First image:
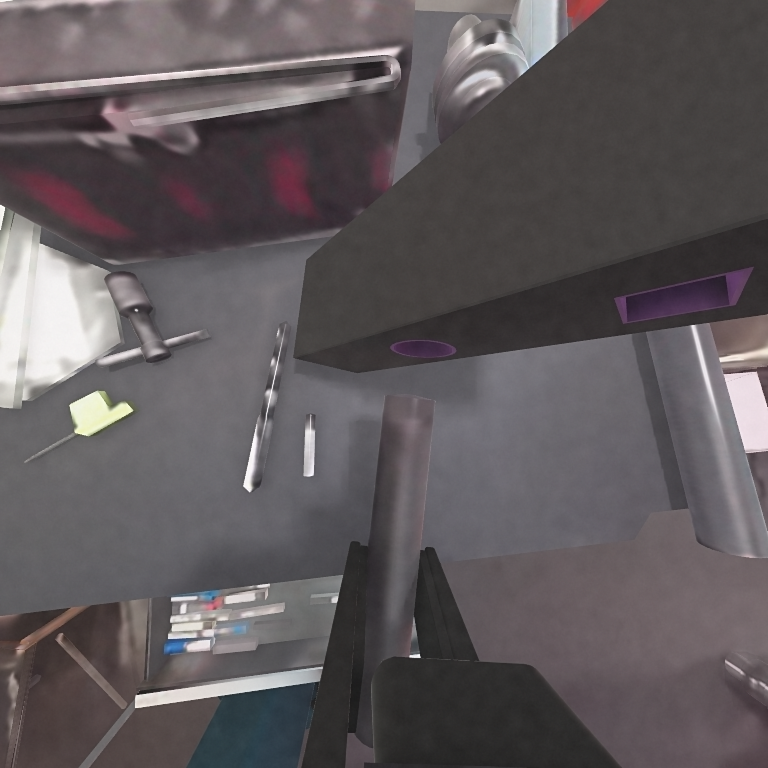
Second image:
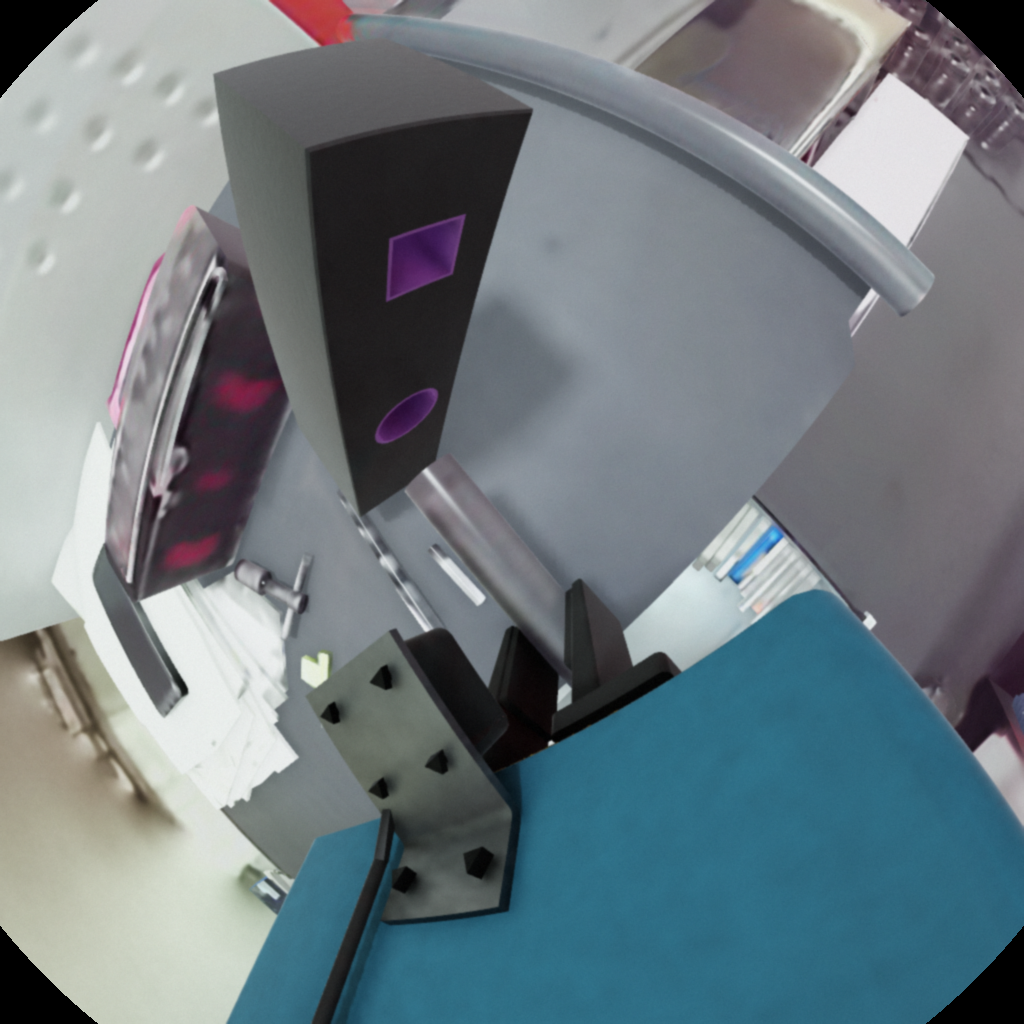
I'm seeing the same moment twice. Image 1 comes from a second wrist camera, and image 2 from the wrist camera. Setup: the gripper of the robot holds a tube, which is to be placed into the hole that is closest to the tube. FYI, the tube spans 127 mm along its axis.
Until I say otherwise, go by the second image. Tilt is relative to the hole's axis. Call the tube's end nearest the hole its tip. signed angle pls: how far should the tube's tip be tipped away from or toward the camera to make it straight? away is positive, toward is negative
+6°
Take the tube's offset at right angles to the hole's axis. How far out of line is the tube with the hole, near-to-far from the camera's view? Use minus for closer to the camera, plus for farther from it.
-2.4 mm
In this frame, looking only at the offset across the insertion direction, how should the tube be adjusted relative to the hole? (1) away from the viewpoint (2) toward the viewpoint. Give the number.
1
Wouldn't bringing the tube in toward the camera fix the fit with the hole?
No
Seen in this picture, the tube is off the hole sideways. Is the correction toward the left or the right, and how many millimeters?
Toward the right, 6.3 mm
